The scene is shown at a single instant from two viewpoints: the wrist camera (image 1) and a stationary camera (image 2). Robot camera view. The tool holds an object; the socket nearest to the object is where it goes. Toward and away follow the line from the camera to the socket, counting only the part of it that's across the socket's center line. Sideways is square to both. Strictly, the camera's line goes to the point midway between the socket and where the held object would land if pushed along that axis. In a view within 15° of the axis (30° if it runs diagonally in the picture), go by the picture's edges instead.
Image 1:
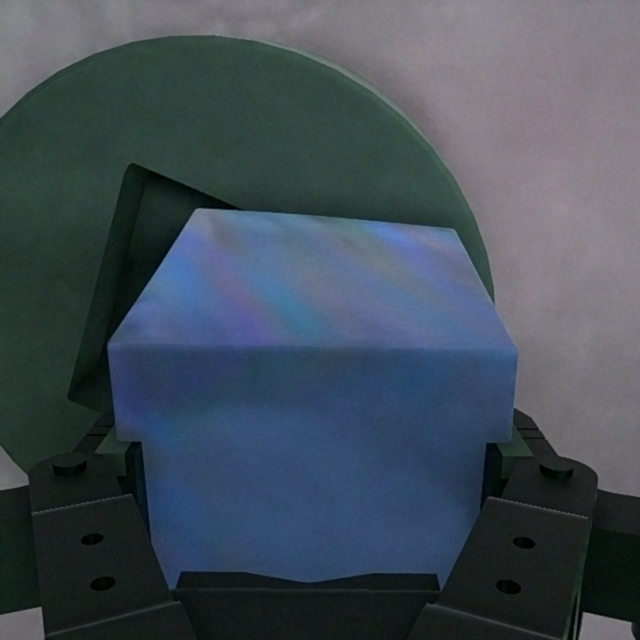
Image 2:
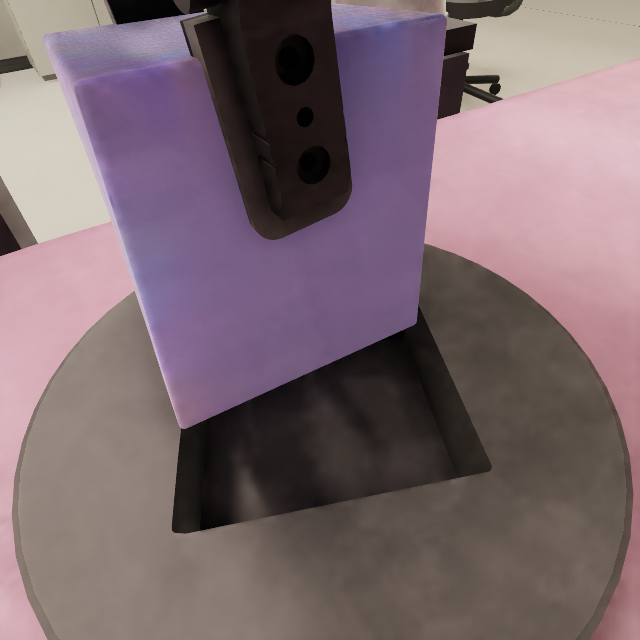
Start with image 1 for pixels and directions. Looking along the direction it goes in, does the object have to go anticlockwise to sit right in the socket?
No
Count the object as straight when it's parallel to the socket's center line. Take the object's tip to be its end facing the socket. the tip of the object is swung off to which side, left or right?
left
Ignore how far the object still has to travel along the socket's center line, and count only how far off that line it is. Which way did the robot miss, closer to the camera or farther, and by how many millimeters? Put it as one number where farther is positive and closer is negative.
-11.5 mm
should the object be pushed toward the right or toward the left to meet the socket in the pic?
toward the left
